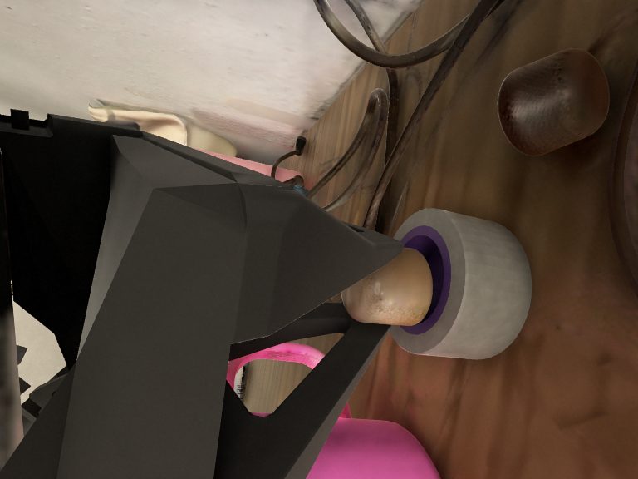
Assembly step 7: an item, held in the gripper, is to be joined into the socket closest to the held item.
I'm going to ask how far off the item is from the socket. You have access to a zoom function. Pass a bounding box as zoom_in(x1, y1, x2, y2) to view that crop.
zoom_in(320, 150, 520, 350)
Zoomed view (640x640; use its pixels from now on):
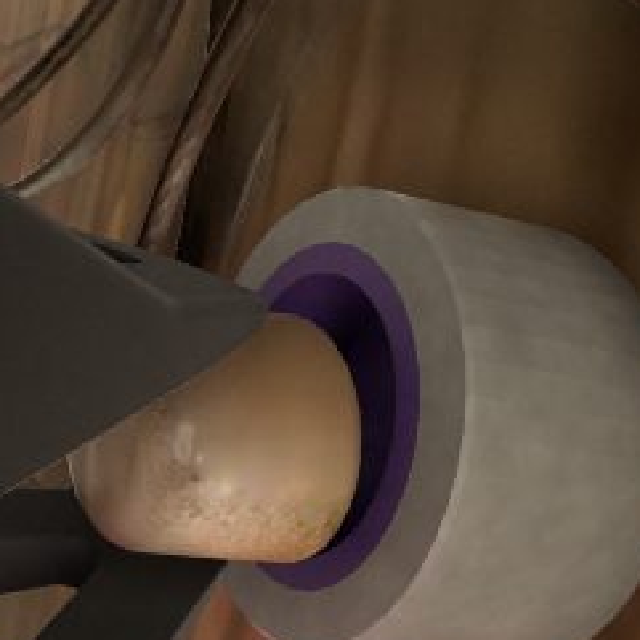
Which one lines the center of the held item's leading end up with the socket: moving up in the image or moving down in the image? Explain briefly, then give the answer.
Leading end at (292, 436), socket at (304, 411)
Gap along the axis ≈ 2.4 mm
Pushed straight in, it lands at (312, 439)
Its miss has a component of 26.5 px down in the image
Scale that way ≈ 9.14 px/mm
Offset = 26.5 / 9.14 = 2.9 mm
So: Up
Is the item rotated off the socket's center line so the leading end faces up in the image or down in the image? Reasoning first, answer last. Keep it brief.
Leading end at (292, 436)
20 mm back along its center line: (123, 426)
If it were straight, that would be at (123, 411)
The difference has a component of 14.4 px down in the image
At about 9.79 px/mm, that's 14.4 / 9.79 = 1.5 mm
Its rear end leans asin(1.5 / 20) = 4° that way, so its leading end points up in the image
So: Up
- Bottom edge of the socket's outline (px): (286, 555)
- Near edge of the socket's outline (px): (396, 423)
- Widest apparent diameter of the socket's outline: 286 px
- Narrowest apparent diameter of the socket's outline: 161 px
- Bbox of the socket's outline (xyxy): [232, 272, 396, 557]
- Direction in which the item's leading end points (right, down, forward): [0.95, 0.10, 0.30]
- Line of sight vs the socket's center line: 57°
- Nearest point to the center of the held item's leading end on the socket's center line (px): (285, 408)
